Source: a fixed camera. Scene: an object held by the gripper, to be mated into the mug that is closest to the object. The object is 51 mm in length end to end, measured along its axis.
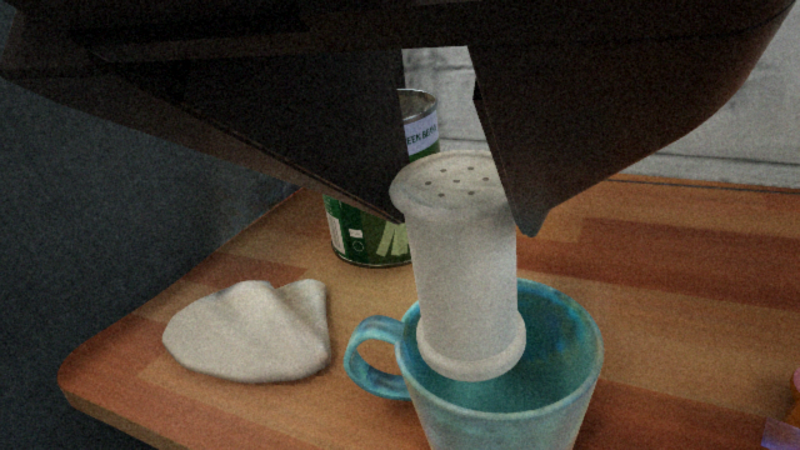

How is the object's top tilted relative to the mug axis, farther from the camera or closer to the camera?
closer

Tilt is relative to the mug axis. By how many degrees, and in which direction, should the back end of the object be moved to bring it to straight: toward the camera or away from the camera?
5.3°, away from the camera

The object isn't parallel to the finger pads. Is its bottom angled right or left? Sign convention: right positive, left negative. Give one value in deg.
0.0

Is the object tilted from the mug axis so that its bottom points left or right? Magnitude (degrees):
right, 0.9°

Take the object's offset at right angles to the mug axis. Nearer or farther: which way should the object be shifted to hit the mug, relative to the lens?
Farther

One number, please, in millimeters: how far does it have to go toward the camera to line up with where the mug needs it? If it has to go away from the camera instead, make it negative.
-7 mm
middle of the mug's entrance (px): x=494, y=333
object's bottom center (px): x=470, y=339
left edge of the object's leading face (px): x=418, y=340
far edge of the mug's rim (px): x=490, y=277
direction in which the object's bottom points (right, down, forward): [0.14, 0.82, 0.55]
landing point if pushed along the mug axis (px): x=471, y=349
